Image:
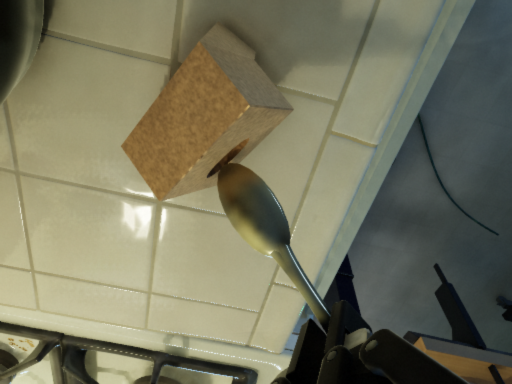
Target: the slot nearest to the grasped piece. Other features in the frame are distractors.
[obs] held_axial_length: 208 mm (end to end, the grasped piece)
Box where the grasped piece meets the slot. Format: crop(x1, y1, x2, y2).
crop(100, 110, 340, 350)
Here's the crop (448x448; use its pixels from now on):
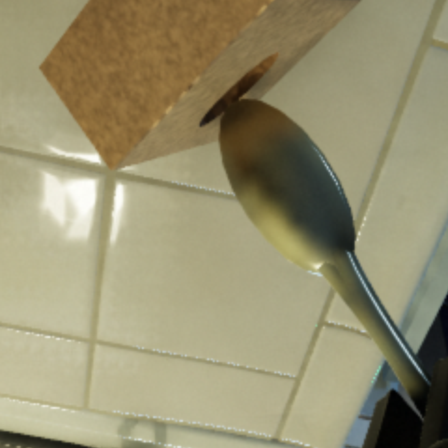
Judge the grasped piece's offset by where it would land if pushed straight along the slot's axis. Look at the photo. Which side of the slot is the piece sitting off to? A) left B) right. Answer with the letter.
A
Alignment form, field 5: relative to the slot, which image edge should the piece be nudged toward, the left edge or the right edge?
Right edge
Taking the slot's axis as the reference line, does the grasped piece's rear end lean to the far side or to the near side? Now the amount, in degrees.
Near side, 5.2°
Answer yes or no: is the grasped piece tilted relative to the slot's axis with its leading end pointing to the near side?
No
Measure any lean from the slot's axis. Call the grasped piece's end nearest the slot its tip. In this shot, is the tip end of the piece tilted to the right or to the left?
It's tilted to the right.
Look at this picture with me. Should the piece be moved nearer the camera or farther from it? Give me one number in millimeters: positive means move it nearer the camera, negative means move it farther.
+6 mm
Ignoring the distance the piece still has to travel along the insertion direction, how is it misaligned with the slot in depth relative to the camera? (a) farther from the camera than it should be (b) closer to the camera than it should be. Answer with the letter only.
a
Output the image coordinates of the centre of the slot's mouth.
(237,91)
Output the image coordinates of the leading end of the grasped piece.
(228,105)
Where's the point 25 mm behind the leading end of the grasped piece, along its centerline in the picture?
(273,171)
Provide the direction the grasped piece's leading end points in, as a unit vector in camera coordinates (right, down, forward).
[-0.55, -0.80, 0.24]
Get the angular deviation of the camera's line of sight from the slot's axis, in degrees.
74.2°
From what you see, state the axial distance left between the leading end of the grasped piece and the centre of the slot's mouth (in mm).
0 mm
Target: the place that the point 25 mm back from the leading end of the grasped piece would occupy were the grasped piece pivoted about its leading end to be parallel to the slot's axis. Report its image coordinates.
(277,170)
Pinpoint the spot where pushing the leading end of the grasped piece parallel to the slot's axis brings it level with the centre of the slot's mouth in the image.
(228,104)
